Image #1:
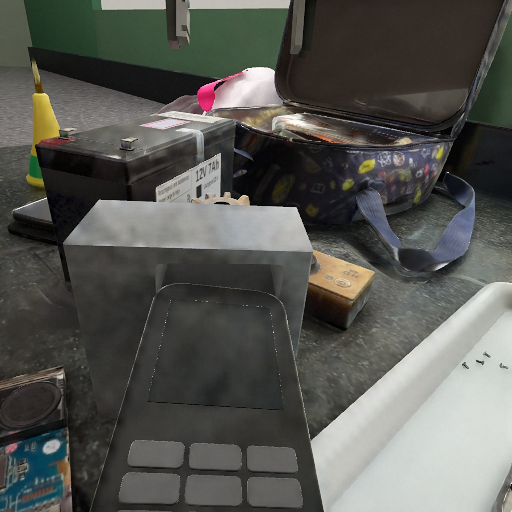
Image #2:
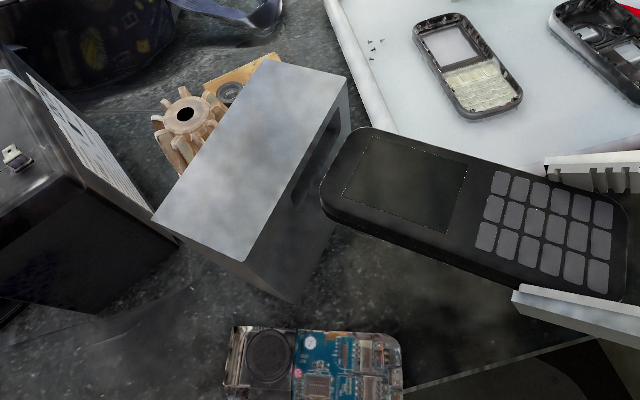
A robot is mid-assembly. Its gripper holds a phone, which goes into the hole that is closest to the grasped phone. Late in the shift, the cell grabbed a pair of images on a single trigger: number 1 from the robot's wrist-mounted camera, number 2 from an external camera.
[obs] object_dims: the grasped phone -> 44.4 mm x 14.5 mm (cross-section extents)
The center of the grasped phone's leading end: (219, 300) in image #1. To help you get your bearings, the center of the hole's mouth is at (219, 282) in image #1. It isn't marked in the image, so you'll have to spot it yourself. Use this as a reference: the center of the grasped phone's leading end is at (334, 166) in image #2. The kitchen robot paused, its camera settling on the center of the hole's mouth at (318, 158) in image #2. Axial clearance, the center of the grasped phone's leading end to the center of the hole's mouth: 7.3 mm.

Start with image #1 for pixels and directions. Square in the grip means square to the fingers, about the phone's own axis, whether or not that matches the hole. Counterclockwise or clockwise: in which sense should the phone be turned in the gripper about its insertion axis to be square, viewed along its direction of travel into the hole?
Counterclockwise
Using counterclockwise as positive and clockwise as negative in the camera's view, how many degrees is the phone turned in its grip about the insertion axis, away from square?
-7°
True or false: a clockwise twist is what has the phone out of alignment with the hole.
True
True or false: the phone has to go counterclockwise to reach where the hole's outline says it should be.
True.
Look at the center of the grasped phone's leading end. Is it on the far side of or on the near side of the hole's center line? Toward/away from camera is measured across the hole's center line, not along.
Far side
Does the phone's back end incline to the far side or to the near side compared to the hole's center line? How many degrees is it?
0°
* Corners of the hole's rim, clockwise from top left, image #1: (153, 261), (284, 264), (279, 302), (156, 300)
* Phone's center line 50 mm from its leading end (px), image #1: (214, 422)
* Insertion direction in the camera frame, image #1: [-0.06, -0.49, 0.87]
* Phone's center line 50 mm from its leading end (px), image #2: (453, 205)
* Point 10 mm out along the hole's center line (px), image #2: (339, 165)
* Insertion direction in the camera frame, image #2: [-0.89, -0.33, 0.30]
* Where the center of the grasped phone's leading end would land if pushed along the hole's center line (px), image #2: (319, 161)
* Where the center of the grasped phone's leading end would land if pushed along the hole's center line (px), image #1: (220, 289)
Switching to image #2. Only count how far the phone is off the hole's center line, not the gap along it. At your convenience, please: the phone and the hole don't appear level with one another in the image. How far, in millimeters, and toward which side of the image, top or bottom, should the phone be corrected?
Toward the top, 1.1 mm
